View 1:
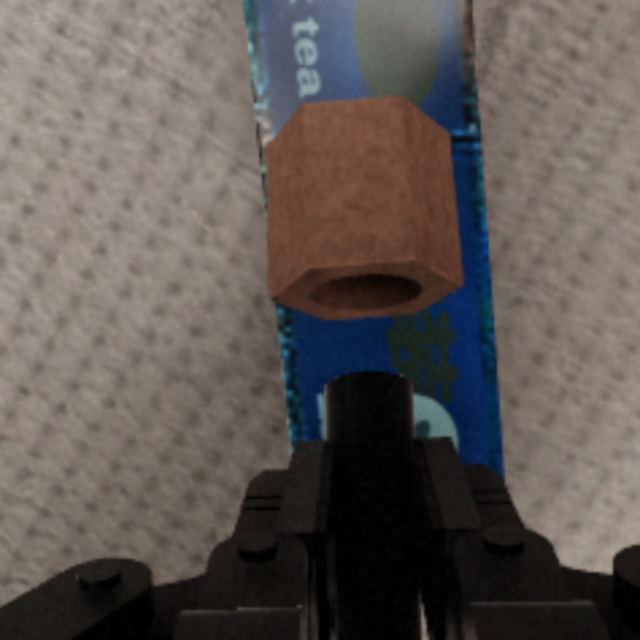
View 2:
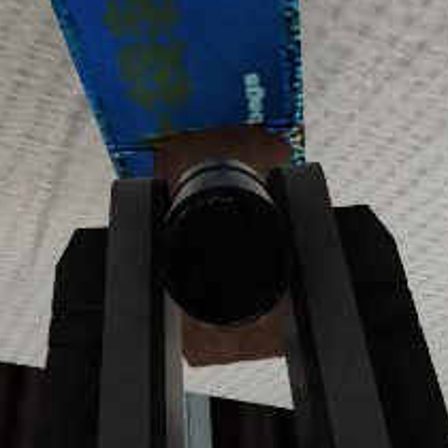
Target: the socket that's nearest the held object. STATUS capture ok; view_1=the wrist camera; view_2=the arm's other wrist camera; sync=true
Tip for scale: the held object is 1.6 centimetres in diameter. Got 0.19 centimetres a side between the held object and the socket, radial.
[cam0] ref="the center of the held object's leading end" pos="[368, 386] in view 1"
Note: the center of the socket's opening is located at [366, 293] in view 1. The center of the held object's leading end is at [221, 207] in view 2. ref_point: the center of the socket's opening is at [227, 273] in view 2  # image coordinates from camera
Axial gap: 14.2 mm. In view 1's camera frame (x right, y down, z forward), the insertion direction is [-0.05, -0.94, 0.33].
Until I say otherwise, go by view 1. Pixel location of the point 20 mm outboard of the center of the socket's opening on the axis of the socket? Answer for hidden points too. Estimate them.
[372, 406]
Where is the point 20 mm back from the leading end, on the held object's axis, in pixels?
[372, 497]
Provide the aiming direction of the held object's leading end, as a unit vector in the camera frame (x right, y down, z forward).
[-0.02, -0.88, 0.47]
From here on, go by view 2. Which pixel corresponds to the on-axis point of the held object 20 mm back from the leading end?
[223, 223]
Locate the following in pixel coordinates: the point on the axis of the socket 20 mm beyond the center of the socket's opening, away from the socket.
[225, 279]
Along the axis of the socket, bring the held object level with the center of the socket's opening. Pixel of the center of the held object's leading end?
[223, 210]
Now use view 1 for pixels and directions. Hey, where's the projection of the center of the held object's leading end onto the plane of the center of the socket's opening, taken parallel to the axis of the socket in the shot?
[363, 312]
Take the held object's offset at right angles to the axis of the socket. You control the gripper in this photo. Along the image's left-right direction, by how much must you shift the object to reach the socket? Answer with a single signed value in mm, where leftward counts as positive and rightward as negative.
-0.6 mm
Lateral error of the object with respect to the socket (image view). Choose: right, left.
Left
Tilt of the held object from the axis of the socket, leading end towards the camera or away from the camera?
Away
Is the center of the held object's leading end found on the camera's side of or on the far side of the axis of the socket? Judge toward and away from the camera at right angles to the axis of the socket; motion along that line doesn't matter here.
Far side
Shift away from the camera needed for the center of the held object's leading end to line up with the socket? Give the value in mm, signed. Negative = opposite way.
-10.9
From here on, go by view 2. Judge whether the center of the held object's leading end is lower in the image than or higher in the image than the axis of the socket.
Higher
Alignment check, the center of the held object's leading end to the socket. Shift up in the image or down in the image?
Down
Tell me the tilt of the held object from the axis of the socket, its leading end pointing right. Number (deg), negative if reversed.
-2
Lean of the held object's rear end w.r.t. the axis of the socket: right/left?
Right
